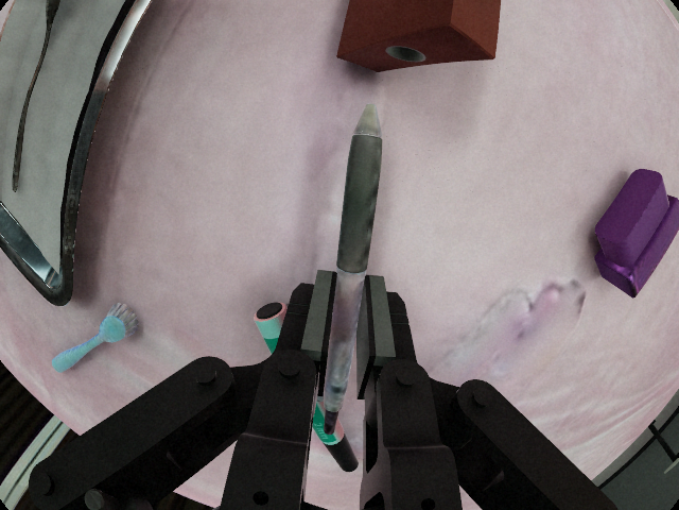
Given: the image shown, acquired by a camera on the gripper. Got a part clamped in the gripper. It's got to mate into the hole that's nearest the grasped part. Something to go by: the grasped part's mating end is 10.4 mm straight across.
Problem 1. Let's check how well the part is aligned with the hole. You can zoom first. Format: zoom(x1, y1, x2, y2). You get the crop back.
zoom(250, 0, 520, 270)
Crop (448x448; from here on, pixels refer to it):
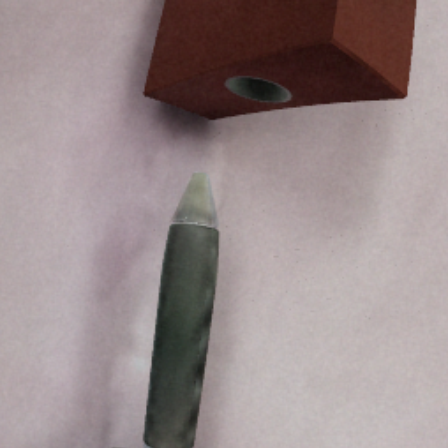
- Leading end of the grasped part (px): (200, 173)
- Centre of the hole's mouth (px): (258, 90)
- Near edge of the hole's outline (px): (261, 80)
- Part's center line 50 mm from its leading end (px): (170, 429)
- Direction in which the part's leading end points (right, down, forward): [0.10, -0.94, -0.33]
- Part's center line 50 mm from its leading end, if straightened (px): (148, 425)
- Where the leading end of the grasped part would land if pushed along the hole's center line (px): (219, 81)
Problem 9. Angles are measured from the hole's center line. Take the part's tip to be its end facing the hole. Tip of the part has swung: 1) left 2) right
1
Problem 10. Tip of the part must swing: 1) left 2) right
2
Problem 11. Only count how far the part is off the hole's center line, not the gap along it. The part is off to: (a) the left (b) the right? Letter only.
a
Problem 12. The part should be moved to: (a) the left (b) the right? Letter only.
b
